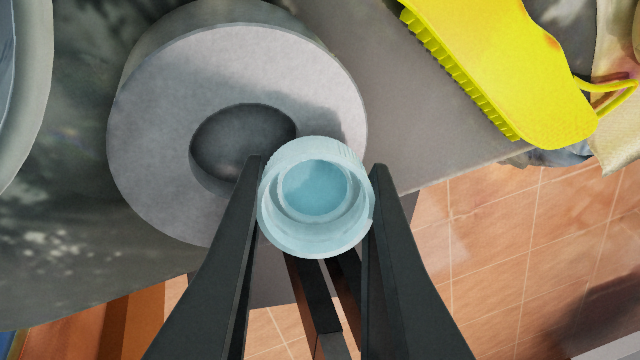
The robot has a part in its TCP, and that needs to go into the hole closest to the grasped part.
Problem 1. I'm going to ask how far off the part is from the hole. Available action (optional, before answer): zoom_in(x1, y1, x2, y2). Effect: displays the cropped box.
zoom_in(80, 0, 440, 360)
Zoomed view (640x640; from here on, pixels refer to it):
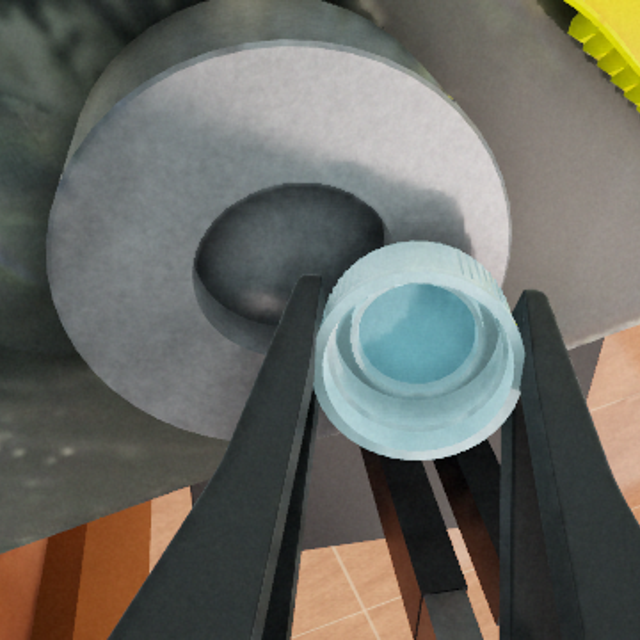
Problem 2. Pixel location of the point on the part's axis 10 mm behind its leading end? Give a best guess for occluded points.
[418, 352]
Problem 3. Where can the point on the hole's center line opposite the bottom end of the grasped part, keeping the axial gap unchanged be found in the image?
[303, 295]
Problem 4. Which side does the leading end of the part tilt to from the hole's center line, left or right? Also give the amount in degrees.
11 degrees right
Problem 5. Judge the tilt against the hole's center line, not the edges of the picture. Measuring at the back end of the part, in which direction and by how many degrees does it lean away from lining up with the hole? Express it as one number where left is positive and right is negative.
+11°
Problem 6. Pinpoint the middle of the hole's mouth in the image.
[298, 276]
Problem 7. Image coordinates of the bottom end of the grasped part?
[417, 325]
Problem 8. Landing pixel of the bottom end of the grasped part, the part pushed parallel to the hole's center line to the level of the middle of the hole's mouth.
[408, 306]
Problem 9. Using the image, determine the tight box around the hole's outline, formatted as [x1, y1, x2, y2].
[193, 182, 396, 357]
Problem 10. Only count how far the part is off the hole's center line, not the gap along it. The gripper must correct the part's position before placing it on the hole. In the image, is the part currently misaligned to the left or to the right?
To the right
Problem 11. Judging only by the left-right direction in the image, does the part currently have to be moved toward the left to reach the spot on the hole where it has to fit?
Yes
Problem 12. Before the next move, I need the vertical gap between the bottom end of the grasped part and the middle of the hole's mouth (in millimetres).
5.8
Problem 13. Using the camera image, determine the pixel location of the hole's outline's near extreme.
[262, 188]
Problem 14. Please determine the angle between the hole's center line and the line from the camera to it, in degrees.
32
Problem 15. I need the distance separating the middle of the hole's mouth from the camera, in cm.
12.1 cm
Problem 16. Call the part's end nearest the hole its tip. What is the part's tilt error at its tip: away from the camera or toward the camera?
The tip is off by 13° away from the camera.
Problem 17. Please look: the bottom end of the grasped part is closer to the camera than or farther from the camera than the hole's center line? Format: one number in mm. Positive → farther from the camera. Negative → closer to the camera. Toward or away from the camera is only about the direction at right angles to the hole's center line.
+12.9
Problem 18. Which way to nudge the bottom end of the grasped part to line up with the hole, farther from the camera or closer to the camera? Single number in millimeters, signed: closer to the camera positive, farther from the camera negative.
+12.9
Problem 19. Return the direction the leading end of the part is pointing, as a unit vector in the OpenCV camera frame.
[-0.03, -0.42, 0.91]
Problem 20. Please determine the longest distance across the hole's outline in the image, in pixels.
205
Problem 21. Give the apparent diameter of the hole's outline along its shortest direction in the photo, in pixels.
173
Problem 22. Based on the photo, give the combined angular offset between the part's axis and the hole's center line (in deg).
17
